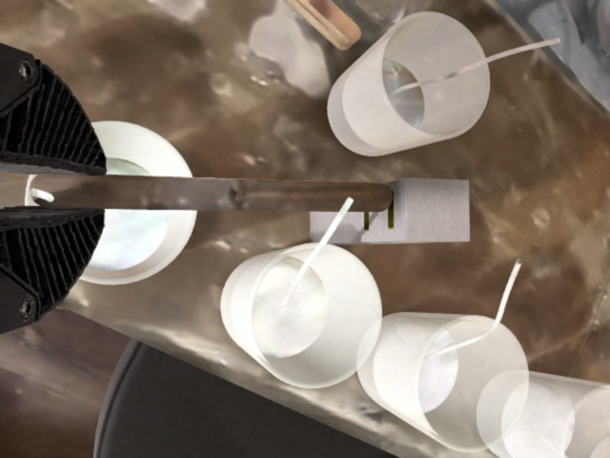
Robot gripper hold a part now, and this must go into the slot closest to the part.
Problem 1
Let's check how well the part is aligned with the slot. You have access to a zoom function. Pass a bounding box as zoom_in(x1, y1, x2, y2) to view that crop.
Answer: zoom_in(310, 120, 470, 280)
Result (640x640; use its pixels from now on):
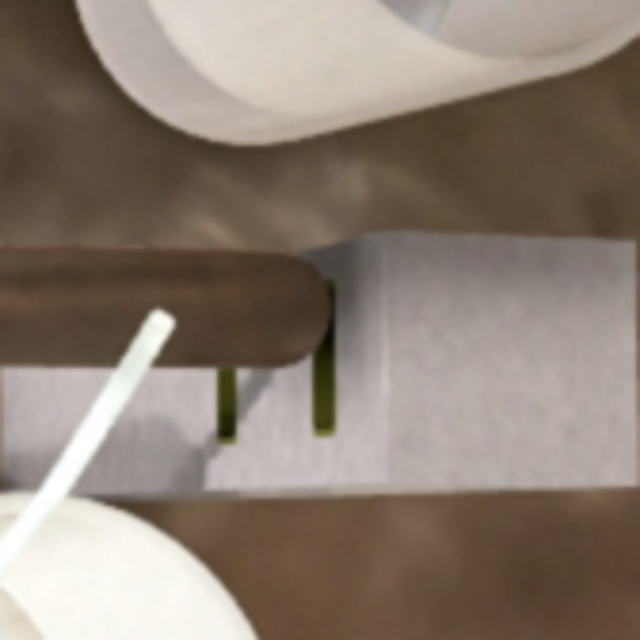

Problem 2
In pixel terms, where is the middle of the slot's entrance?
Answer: (323, 358)

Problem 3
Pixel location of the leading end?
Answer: (327, 310)

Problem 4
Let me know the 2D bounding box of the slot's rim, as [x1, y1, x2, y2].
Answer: [312, 287, 334, 429]

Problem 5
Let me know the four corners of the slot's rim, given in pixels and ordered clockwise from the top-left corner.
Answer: (312, 291), (333, 287), (334, 427), (314, 429)

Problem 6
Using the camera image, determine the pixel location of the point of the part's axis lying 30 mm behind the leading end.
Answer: (30, 304)

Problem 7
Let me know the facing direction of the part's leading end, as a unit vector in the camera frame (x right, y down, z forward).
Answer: [0.93, 0.00, 0.36]

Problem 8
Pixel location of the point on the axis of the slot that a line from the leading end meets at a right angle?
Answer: (310, 358)

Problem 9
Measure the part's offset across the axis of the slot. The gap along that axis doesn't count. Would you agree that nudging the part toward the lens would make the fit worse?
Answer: Yes

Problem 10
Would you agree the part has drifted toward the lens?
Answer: Yes

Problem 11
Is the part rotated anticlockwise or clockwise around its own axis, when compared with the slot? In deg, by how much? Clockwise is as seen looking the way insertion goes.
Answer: clockwise, 7°

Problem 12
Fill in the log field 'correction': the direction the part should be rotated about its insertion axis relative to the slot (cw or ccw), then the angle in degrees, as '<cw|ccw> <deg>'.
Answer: ccw 7

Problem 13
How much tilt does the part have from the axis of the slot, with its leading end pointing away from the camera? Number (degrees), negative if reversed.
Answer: 2
